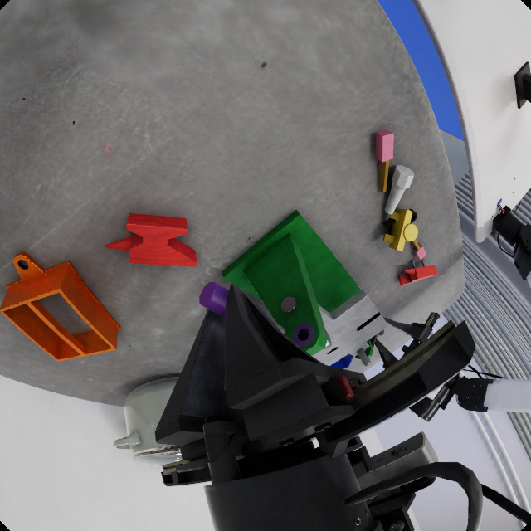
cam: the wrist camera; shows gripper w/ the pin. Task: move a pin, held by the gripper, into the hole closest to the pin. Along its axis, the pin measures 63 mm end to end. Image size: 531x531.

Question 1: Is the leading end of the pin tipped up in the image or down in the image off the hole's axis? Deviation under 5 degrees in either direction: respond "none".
none

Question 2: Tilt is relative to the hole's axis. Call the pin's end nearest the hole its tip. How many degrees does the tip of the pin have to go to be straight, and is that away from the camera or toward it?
8°, away from the camera

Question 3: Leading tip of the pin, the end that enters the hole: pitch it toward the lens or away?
Away

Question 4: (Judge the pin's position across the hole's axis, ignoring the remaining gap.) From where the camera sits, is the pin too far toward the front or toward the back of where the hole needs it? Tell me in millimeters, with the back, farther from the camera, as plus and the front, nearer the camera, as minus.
-2.7 mm

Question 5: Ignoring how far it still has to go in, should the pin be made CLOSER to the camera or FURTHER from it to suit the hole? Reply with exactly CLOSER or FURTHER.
FURTHER

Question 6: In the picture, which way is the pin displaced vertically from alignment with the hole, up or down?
Down

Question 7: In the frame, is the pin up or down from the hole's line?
It's down from the line in the frame.
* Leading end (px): (282, 333)
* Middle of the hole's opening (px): (303, 334)
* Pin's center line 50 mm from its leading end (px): (225, 303)
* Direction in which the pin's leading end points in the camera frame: [0.68, 0.49, 0.55]
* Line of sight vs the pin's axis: 45 degrees
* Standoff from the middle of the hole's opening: 29.6 mm
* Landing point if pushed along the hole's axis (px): (303, 342)
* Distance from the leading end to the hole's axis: 6.1 mm
